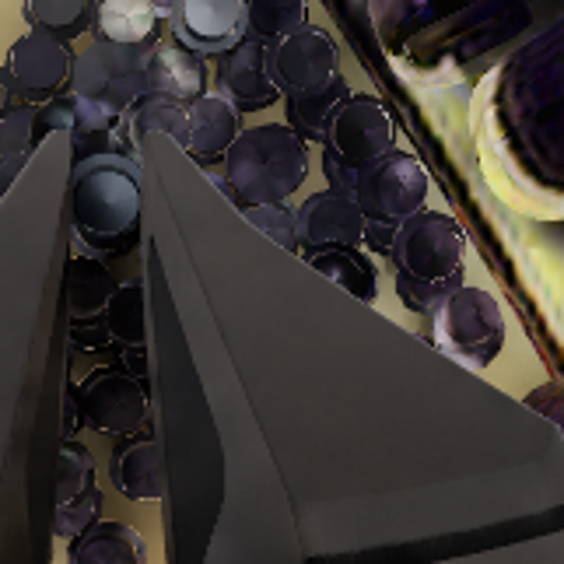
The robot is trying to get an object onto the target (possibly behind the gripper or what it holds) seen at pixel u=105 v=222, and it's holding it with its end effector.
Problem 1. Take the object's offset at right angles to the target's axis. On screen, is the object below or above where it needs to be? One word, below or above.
above
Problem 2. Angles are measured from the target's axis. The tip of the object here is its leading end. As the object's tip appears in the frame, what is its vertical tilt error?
Tip tilted up
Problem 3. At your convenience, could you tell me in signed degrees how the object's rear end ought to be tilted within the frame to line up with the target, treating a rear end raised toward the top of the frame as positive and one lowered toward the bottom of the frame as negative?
+16°
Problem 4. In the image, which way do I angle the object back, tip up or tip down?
Tip down
